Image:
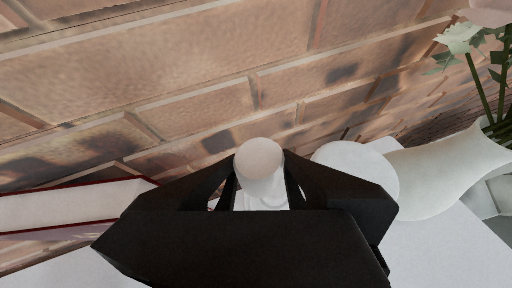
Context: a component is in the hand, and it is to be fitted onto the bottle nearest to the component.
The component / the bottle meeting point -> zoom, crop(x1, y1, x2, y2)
crop(190, 120, 310, 240)
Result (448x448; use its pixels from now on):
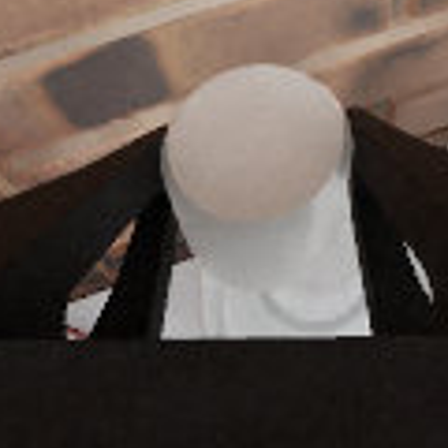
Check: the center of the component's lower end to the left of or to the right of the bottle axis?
Left
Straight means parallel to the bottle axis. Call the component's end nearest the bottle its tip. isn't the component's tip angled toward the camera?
yes
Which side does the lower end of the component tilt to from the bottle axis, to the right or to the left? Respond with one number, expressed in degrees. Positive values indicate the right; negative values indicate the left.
-2
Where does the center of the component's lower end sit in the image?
(263, 206)
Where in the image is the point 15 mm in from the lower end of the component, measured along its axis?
(259, 174)
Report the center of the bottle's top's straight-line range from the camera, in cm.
14.6 cm
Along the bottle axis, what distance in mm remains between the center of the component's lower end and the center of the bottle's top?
Can't tell exactly at this size: roughly 11 to 27 mm. A closer look would settle it.
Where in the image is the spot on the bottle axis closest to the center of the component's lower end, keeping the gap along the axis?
(313, 203)
